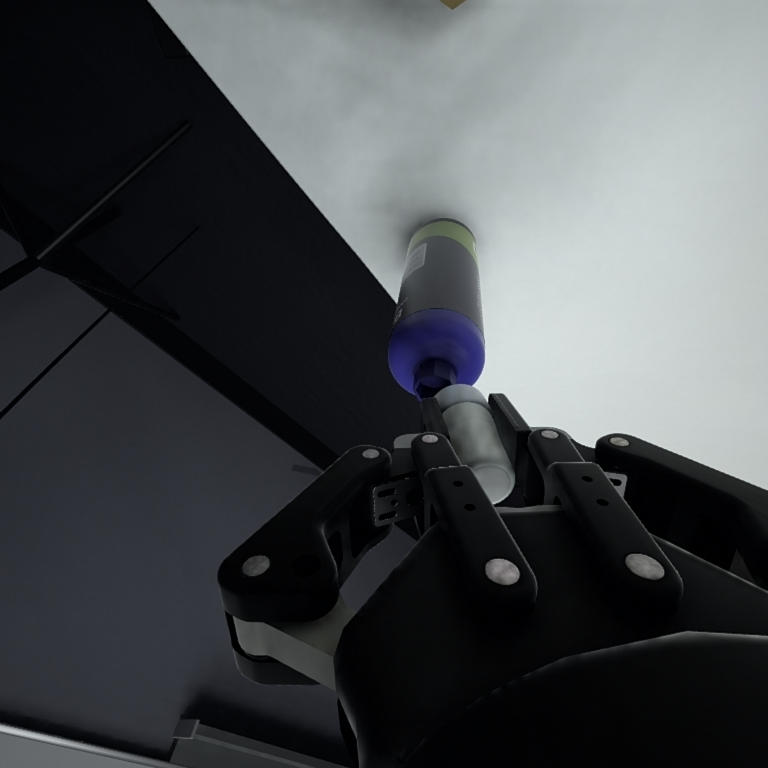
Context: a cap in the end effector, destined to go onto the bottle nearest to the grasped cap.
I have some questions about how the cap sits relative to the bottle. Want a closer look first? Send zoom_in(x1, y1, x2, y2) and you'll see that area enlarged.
zoom_in(240, 310, 540, 610)
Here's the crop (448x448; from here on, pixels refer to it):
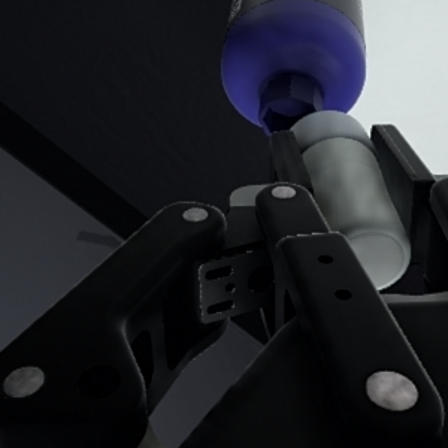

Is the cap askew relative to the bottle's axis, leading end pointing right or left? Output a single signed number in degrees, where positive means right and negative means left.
-10

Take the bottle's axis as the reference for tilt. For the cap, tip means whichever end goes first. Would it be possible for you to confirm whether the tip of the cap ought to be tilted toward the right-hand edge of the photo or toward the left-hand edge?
It ought to be tilted toward the right-hand edge.

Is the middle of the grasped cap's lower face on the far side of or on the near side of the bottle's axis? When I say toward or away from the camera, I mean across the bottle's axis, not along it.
near side

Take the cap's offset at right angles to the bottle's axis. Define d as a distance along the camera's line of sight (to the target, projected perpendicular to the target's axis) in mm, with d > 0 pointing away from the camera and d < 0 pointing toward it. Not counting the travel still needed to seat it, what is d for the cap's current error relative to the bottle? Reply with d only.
-3.4

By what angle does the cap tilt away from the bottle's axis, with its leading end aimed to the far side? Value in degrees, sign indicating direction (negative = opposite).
+18

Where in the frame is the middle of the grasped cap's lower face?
(325, 149)

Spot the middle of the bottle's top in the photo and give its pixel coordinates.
(289, 120)

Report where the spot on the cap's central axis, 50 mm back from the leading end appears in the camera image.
(367, 257)

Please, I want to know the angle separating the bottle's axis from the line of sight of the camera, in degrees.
43 degrees

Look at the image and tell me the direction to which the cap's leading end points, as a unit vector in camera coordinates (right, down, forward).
[-0.02, -0.41, 0.91]

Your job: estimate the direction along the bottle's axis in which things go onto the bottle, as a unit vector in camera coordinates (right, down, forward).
[0.13, -0.67, 0.73]

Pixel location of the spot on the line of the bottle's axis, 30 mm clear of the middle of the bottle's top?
(285, 193)

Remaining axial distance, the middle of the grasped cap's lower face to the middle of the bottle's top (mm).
15.4 mm

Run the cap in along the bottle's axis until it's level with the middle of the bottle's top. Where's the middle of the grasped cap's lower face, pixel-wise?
(325, 113)

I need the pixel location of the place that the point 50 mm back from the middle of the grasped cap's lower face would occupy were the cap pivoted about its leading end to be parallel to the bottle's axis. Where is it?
(325, 304)
